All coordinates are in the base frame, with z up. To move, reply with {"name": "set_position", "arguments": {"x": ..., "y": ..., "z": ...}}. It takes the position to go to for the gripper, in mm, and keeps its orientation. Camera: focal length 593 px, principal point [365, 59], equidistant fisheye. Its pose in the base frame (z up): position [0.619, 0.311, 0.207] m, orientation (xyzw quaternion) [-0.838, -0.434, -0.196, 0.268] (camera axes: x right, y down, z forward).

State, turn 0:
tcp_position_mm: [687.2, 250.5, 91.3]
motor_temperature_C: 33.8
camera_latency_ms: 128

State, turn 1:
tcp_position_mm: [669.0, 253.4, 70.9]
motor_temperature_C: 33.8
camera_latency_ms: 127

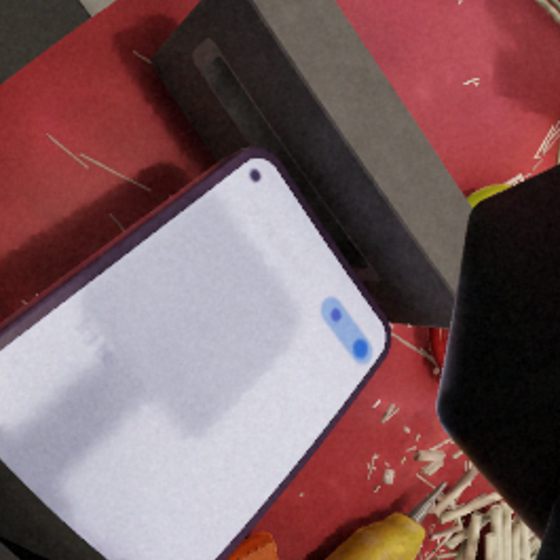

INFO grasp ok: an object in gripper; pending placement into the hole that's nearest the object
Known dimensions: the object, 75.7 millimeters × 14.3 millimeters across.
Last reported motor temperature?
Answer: 33.8 C
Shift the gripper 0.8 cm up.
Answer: {"name": "set_position", "arguments": {"x": 669.0, "y": 253.4, "z": 78.9}}
